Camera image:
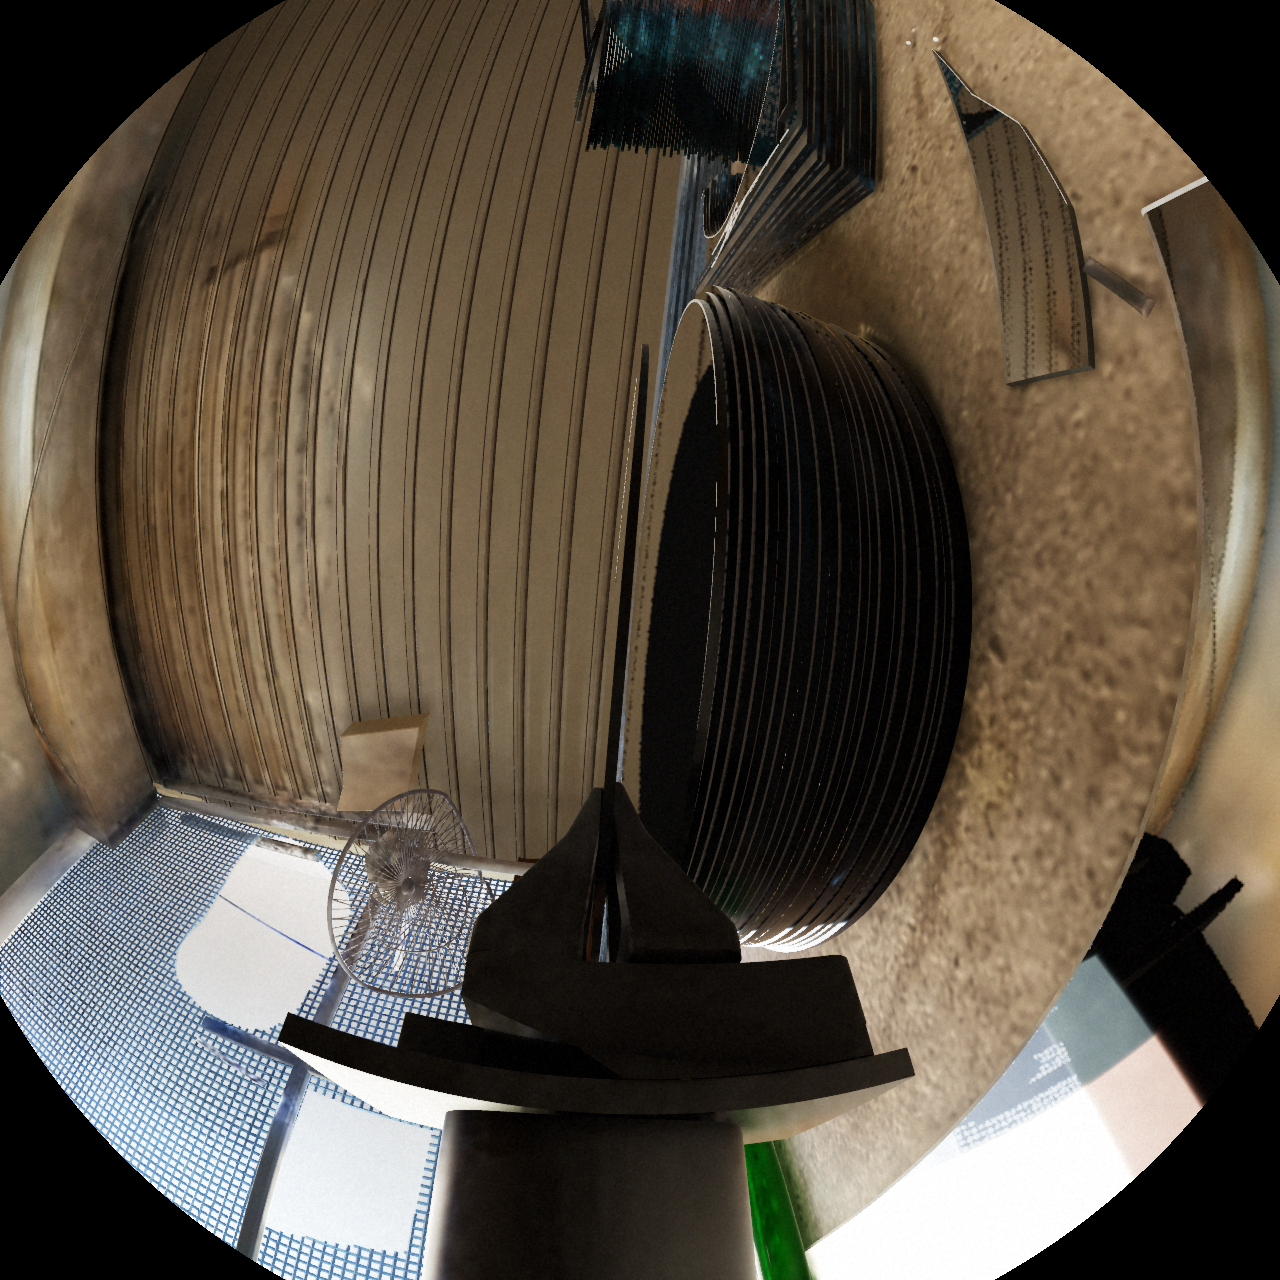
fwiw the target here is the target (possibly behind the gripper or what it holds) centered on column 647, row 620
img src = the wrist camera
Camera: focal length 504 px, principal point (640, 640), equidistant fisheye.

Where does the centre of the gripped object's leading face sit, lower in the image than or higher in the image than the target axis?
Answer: lower
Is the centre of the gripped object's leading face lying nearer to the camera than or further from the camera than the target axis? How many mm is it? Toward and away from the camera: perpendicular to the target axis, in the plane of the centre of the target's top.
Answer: Hard to tell from this view: somewhere between 6.0 mm nearer and 16.0 mm further. A closer look or another angle would help.
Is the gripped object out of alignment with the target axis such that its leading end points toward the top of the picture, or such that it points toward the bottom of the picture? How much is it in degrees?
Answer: 0 degrees
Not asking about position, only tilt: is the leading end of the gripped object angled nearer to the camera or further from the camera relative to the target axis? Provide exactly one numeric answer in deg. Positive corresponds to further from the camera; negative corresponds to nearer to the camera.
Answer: 0
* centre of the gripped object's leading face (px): (613, 668)
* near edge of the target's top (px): (712, 589)
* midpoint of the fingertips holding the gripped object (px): (605, 798)
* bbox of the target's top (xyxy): [621, 299, 717, 944]
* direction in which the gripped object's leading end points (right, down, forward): [0.99, 0.09, 0.06]
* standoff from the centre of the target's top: 15.3 mm
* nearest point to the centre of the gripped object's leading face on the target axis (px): (617, 618)
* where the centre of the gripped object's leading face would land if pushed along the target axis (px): (643, 670)
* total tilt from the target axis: 0 degrees
